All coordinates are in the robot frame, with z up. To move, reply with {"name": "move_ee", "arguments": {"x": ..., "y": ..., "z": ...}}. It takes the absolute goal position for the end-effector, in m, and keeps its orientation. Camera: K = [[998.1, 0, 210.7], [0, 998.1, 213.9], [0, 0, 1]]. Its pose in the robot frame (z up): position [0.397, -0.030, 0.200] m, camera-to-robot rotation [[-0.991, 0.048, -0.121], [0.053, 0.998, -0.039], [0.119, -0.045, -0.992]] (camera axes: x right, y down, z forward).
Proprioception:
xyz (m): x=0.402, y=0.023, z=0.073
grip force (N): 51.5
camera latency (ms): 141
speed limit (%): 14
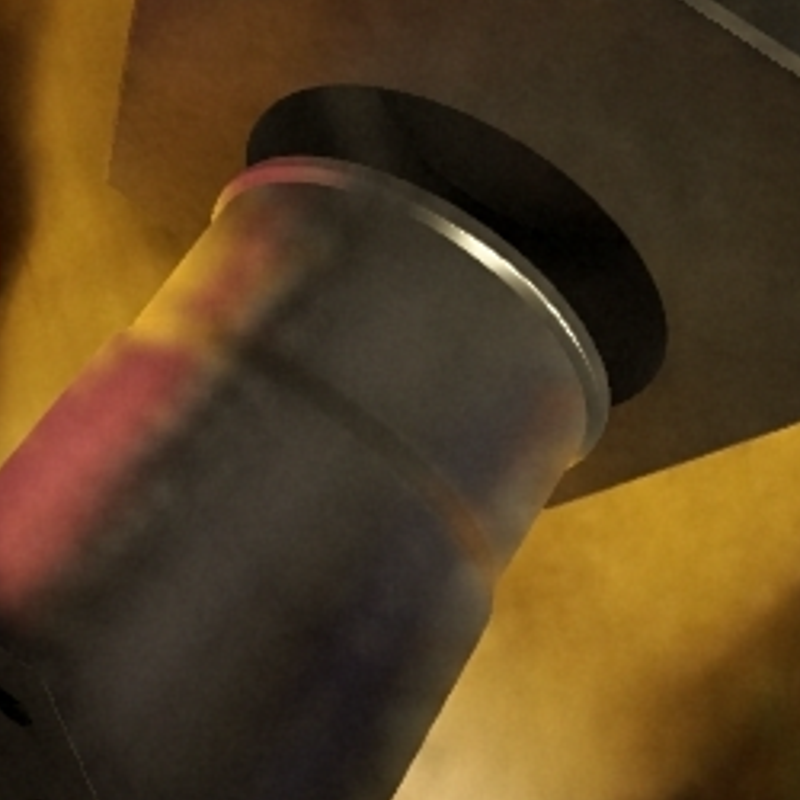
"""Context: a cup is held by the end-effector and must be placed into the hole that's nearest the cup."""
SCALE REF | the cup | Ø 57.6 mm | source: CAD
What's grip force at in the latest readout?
51.5 N

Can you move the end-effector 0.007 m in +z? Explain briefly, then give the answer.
Now at x=0.402, y=0.023, z=0.073
Move by x=0.000, y=0.000, z=0.007
x: 0.402 + 0.000 = 0.402
y: 0.023 + 0.000 = 0.023
z: 0.073 + 0.007 = 0.080
So: {"name": "move_ee", "arguments": {"x": 0.402, "y": 0.023, "z": 0.080}}
